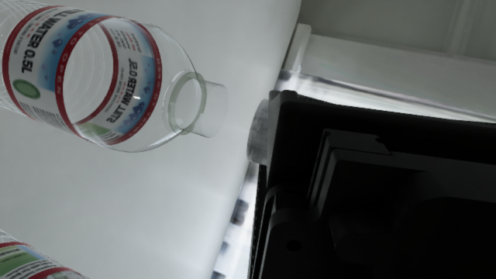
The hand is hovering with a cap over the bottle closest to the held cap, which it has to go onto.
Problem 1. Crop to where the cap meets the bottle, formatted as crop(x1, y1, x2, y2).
crop(130, 40, 280, 190)
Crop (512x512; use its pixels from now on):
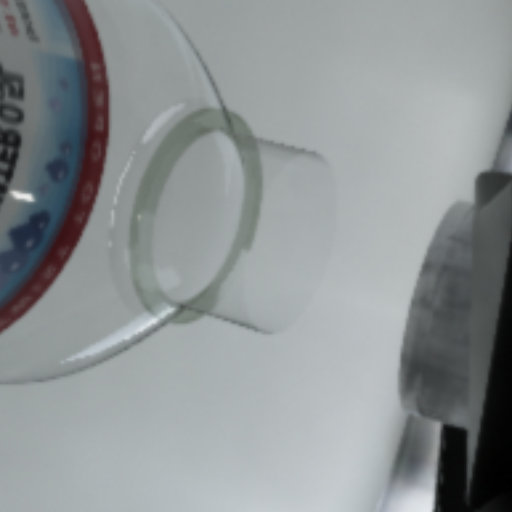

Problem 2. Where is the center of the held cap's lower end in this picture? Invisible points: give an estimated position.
[436, 307]

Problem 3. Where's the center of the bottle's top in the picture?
[206, 219]

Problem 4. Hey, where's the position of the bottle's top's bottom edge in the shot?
[177, 325]

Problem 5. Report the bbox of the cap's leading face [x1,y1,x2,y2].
[398, 200, 470, 412]

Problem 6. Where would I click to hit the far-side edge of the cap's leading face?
[457, 313]

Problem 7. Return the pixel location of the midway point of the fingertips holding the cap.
[508, 279]

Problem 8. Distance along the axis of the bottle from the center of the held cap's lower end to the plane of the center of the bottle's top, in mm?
33 mm

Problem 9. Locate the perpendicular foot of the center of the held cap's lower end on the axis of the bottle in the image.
[429, 282]

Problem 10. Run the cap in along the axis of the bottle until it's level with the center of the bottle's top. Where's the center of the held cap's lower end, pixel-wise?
[222, 245]

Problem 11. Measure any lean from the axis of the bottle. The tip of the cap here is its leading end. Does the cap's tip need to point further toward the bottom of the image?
No

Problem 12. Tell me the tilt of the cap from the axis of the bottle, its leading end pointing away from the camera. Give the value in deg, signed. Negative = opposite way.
-5

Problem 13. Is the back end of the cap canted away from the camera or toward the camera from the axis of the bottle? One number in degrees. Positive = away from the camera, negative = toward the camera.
5

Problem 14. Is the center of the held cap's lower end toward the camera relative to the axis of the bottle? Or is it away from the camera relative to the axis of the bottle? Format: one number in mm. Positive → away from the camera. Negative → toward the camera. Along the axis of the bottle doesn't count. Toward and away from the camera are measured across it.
6

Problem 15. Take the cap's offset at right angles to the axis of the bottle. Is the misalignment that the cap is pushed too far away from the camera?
Yes
